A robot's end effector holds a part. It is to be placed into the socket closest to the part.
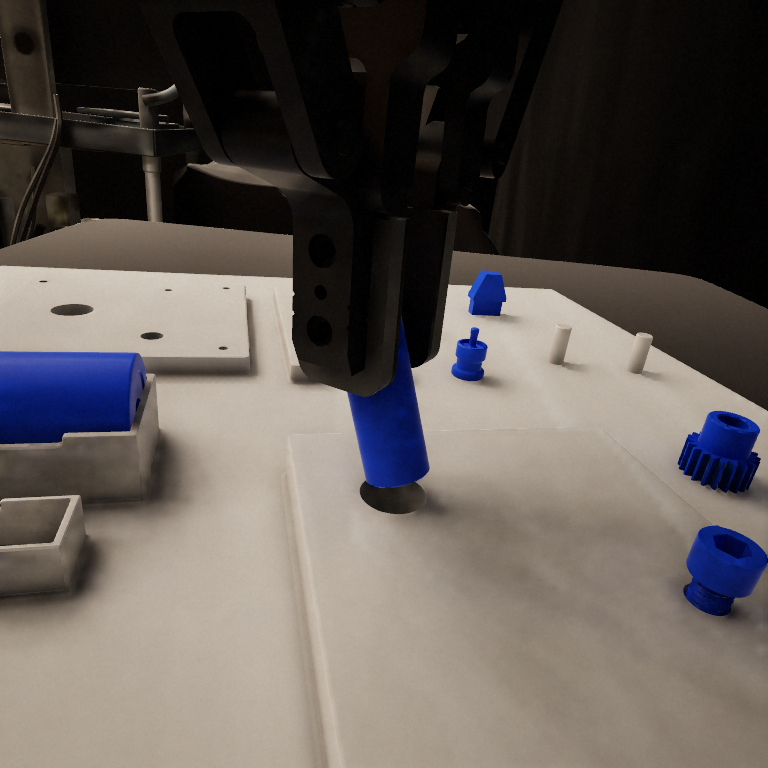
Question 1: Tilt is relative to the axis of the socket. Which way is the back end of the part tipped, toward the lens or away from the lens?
Away from the lens

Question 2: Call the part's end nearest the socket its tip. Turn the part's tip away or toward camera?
away

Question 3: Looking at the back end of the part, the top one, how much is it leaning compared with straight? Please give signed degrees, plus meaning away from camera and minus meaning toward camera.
+9.8°

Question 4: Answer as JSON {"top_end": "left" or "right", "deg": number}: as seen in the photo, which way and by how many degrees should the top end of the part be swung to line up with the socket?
{"top_end": "right", "deg": 17.7}

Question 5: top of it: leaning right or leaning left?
left

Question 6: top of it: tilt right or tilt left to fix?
right
